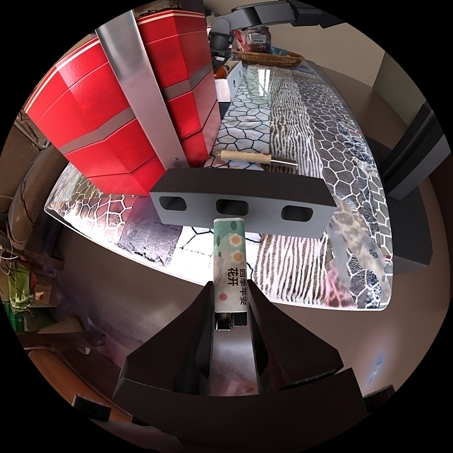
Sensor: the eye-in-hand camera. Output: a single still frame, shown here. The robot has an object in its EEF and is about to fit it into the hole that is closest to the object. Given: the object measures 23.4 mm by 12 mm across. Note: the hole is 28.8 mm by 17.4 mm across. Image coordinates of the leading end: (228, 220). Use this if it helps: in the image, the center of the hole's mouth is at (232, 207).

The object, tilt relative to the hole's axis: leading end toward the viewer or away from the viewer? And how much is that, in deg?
19° toward
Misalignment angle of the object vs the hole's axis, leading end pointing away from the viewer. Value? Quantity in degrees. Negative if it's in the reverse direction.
-19
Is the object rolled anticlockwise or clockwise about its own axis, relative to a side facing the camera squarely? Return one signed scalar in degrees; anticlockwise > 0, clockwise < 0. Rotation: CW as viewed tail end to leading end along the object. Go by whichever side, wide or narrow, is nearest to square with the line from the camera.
2
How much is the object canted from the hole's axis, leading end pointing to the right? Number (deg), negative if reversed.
-13
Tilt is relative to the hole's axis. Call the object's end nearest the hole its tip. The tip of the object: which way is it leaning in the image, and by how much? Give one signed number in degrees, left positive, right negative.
13°
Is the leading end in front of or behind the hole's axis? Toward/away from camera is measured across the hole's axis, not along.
in front
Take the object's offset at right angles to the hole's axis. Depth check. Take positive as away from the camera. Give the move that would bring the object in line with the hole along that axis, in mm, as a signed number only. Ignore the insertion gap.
+2.6
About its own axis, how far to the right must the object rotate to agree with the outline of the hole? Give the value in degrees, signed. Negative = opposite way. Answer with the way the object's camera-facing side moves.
-1
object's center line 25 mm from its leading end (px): (229, 252)
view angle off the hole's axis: 42°
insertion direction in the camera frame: [0.17, -0.73, 0.66]
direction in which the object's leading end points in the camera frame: [-0.02, -0.93, 0.36]
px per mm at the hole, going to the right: 1.2
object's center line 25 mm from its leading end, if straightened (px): (223, 246)
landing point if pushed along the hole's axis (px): (232, 205)
